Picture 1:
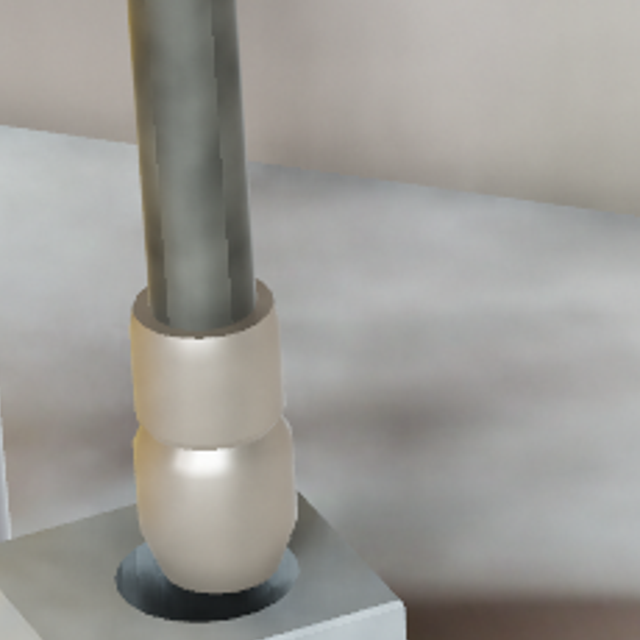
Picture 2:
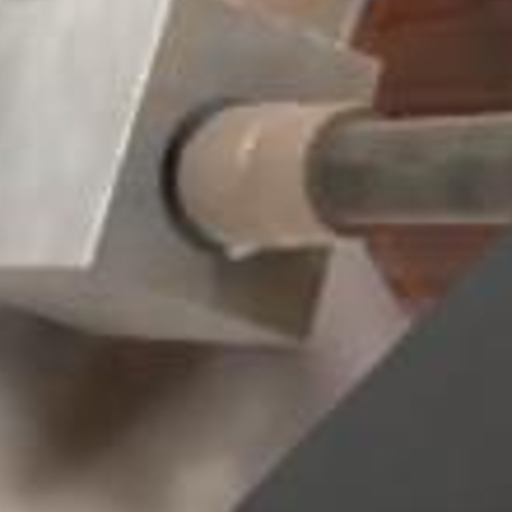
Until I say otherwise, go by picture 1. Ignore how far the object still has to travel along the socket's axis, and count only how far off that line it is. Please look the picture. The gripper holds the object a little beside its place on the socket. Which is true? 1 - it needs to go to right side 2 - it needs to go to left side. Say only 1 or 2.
2
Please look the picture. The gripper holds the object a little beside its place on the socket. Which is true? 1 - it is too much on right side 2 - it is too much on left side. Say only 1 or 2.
1
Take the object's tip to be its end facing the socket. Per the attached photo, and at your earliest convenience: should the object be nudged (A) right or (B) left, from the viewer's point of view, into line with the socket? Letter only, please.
B
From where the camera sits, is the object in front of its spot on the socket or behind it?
in front
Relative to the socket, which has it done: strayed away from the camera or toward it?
toward
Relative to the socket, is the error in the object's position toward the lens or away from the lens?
Toward the lens
